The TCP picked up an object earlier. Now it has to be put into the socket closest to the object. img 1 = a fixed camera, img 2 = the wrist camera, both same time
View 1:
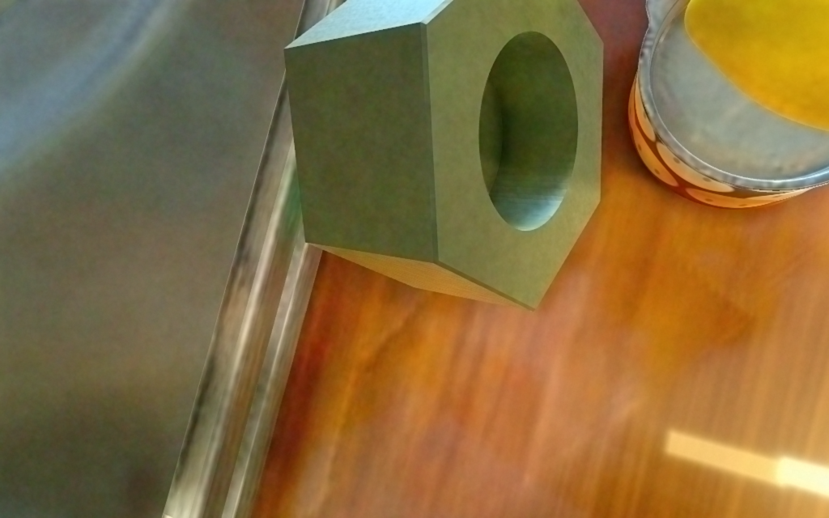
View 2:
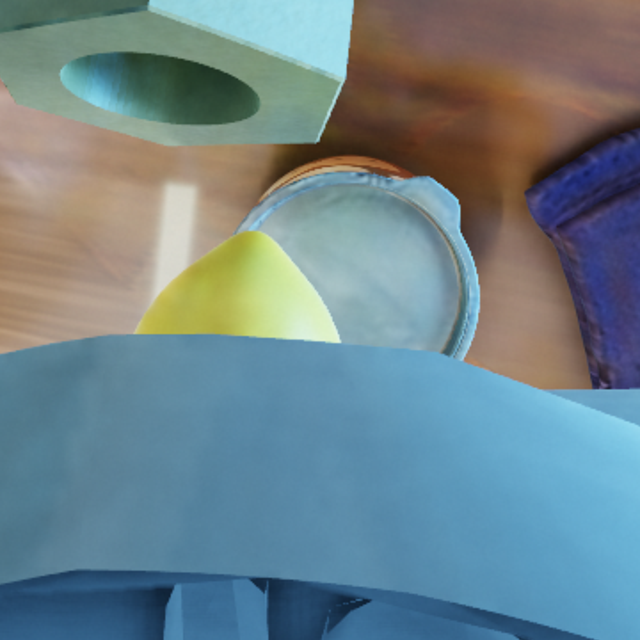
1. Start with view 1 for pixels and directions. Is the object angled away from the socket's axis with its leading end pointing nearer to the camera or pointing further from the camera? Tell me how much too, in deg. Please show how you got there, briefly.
If it were straight, the object would be seen about 73° from end-on
It's seen about 75° from end-on
Its rear end leans 75 - 73 = 2° further from the camera, so its leading end points nearer to the camera
Final answer: 2° nearer
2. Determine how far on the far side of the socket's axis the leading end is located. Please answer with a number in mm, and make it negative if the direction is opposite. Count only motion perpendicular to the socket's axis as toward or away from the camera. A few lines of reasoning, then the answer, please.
View 1: leading end at [685, 19], socket at [534, 134]
View 2: leading end at [255, 230], socket at [159, 92]
Let g be the gap along the axis, d the offset away from view 1's camera, and s the offset downward in view 1
s ≈ -18.1 mm
In view 1 it looks 25.3 mm out along the axis: 0.87 g + 0.49 d + 0.04 s = 25.3
In view 2 it looks 20.9 mm across the axis (right is positive): 0.61 d - 0.79 s = 20.9
Solving: g = 23.8 mm, d = 10.8 mm
Final answer: 10.8
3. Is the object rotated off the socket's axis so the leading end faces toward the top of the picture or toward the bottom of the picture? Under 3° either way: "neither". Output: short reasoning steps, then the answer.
Leading end at [685, 19]
10 mm back along its center line: [750, 10]
If it were straight, that would be at [750, 9]
The difference has a component of 1.0 px toward the bottom of the picture
At about 6.63 px/mm, that's 1.0 / 6.63 = 0.2 mm
Its rear end leans asin(0.2 / 10) = 1° that way, so its leading end points toward the top of the picture
Final answer: neither
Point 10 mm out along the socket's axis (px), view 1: [582, 133]
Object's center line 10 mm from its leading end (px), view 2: [247, 285]
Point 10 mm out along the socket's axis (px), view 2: [151, 142]
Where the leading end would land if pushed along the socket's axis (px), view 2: [271, 106]
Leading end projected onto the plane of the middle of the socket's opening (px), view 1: [559, 37]
